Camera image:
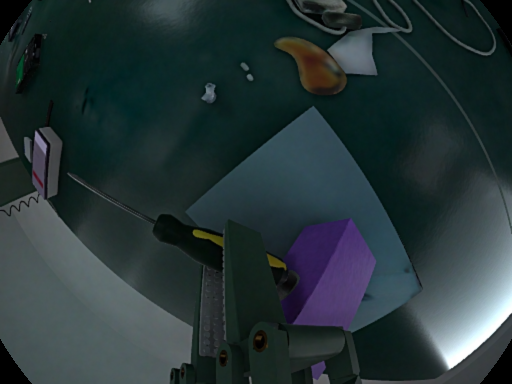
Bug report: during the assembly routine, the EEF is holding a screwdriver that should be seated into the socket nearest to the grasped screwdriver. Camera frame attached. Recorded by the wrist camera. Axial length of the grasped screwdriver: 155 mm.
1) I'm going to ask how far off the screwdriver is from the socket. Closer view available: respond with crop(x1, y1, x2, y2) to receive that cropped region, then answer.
crop(160, 140, 370, 350)
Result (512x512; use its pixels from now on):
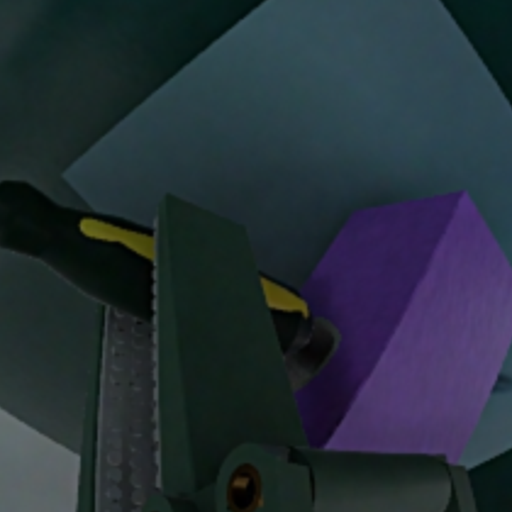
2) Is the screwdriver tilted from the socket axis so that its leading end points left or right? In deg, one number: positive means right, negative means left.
22
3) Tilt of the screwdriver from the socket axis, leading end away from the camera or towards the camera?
away
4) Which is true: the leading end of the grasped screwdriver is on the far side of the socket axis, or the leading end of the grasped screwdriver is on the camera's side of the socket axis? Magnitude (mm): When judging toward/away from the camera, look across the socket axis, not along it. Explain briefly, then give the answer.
Leading end at (301, 330), socket at (294, 355)
Gap along the axis ≈ 7.6 mm
Pushed straight in, it lands at (316, 345)
Its miss has a component of 6.9 px towards the camera
Scale that way ≈ 1.8 px/mm
Offset = 6.9 / 1.8 = 3.8 mm
So: 3.8 mm to the camera's side
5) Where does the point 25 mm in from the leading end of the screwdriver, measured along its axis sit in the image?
(232, 306)
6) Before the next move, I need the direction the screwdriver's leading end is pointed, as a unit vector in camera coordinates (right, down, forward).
[0.81, 0.46, 0.36]
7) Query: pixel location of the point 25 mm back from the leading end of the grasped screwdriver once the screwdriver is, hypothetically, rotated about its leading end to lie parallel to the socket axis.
(248, 274)
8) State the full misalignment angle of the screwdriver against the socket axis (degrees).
24
